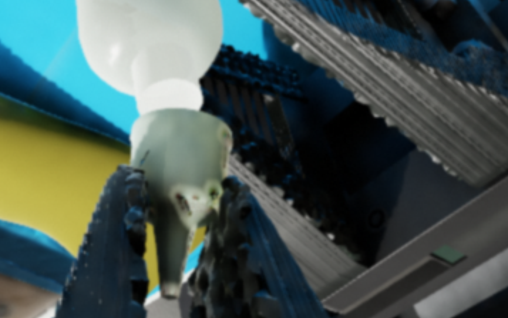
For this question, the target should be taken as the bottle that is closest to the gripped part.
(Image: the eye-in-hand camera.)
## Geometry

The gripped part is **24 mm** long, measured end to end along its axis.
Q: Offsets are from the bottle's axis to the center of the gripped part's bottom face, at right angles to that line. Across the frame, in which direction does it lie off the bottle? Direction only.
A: right
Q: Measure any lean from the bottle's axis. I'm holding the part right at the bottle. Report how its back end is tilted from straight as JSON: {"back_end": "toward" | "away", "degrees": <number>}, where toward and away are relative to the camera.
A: {"back_end": "away", "degrees": 13}
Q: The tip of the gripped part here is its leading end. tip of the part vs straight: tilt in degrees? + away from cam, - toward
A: -13°
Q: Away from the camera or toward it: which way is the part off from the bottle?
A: toward
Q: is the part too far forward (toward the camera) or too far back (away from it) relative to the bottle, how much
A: too far forward, 5.3 mm
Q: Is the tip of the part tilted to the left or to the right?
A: The tip is tilted to the right.
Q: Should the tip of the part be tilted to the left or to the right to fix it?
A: The tip should be tilted to the left.
